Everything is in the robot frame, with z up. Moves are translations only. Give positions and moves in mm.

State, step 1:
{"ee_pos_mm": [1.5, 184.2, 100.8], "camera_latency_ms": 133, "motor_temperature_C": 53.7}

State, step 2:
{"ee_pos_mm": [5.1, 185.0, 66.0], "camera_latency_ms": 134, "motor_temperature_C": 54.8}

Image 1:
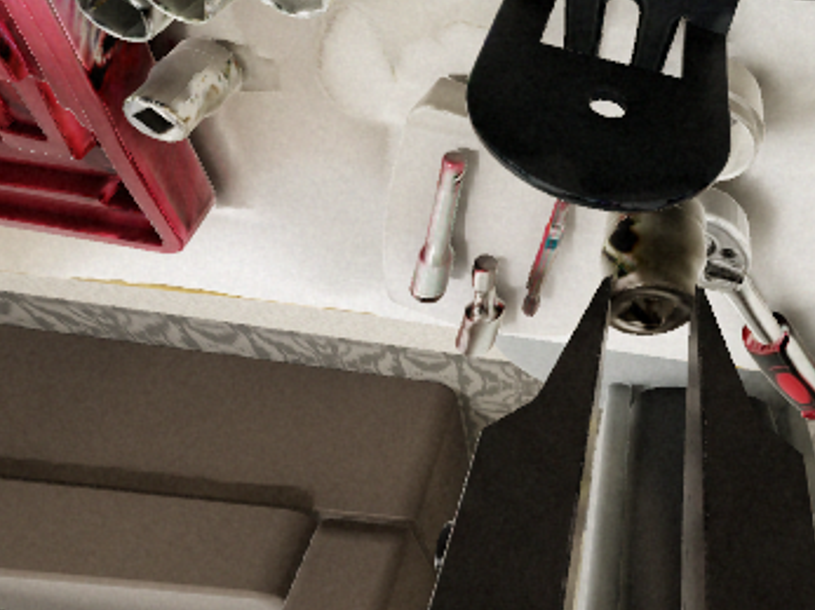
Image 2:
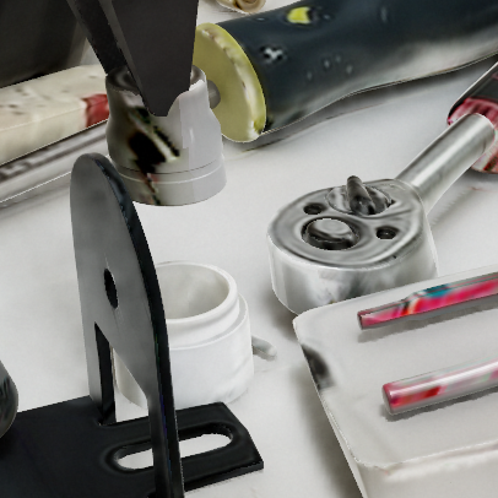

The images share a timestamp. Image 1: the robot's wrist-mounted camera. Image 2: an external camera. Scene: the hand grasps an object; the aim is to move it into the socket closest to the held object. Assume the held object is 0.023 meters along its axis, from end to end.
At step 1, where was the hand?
[1.5, 184.2, 100.8]
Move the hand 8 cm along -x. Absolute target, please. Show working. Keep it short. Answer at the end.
Now at [5.1, 185.0, 66.0]
Move by [-80.0, 0.0, 0.0]
x: 5.1 - 80.0 = -74.9
y: 185.0 + 0.0 = 185.0
z: 66.0 + 0.0 = 66.0
=> [-74.9, 185.0, 66.0]
